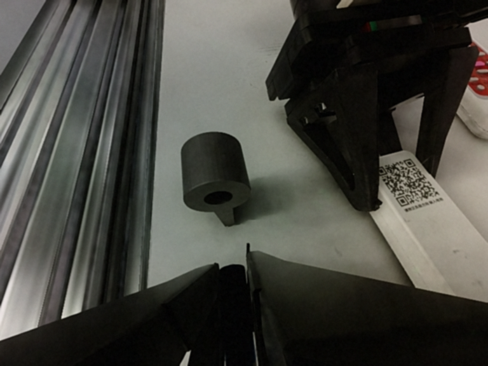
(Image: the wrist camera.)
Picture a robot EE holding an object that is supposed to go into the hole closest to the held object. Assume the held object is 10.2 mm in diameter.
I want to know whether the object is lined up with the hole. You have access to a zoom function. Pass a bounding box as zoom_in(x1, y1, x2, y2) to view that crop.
zoom_in(80, 100, 320, 340)
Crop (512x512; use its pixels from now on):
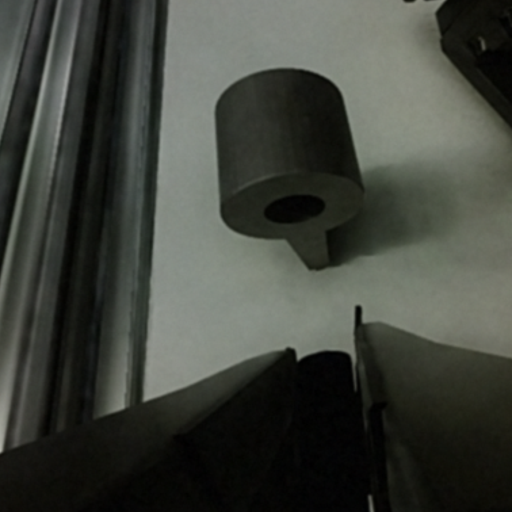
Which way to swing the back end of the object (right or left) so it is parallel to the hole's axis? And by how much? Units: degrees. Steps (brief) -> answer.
Leading end at (323, 352)
20 mm back along its center line: (335, 474)
If it were straight, that would be at (342, 473)
The difference has a component of 6.8 px left
At about 5.98 px/mm, that's 6.8 / 5.98 = 1.1 mm
Its back end leans asin(1.1 / 20) = 3° that way, so its leading end points right
Answer: right, 3 degrees
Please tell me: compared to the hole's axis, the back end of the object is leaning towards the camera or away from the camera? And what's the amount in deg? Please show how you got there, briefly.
If it were straight, the object would be seen about 80° from end-on
It's seen about 74° from end-on
Its back end leans 80 - 74 = 6° towards the camera, so its leading end points away from the camera
Answer: towards, 6 degrees
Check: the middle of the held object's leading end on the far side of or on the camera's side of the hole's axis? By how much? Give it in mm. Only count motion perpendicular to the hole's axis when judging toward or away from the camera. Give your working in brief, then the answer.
Leading end at (323, 352), hole at (294, 209)
Gap along the axis ≈ 29.0 mm
Pushed straight in, it lands at (303, 216)
Its miss has a component of 8.2 px away from the camera
Scale that way ≈ 2.01 px/mm
Offset = 8.2 / 2.01 = 4.1 mm
Answer: far side, 4.1 mm
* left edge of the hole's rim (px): (264, 214)
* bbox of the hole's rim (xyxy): [263, 194, 325, 223]
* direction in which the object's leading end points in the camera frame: [-0.13, -0.80, 0.58]
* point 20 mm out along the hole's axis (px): (308, 301)
